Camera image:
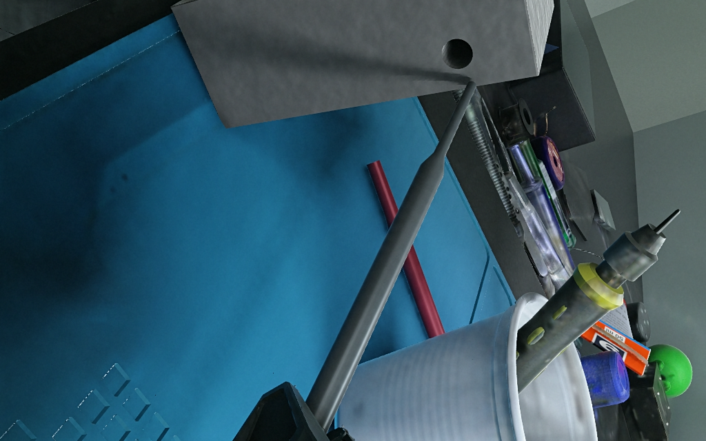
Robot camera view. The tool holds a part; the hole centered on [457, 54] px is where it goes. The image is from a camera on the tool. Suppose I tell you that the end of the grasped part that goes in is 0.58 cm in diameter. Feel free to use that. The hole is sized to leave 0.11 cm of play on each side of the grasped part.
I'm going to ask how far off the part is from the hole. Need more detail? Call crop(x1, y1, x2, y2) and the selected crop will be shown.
crop(390, 0, 570, 180)
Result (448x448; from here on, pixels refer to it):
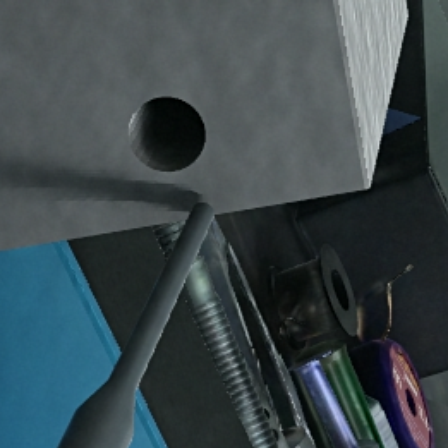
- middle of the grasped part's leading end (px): (203, 211)
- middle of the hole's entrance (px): (166, 134)
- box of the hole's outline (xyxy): [128, 96, 205, 171]
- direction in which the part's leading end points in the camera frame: [0.39, -0.72, 0.58]
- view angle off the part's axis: 39°
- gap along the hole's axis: 2 mm
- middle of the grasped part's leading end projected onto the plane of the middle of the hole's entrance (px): (206, 205)
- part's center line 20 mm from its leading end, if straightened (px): (168, 296)
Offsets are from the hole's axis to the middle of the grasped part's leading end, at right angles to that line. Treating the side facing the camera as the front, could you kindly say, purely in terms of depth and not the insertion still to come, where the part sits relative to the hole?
Behind it
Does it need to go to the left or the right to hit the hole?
left
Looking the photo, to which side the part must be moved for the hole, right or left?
Left
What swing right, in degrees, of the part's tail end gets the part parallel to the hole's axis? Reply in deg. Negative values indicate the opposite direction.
1
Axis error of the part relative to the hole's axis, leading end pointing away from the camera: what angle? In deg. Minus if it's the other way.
-15
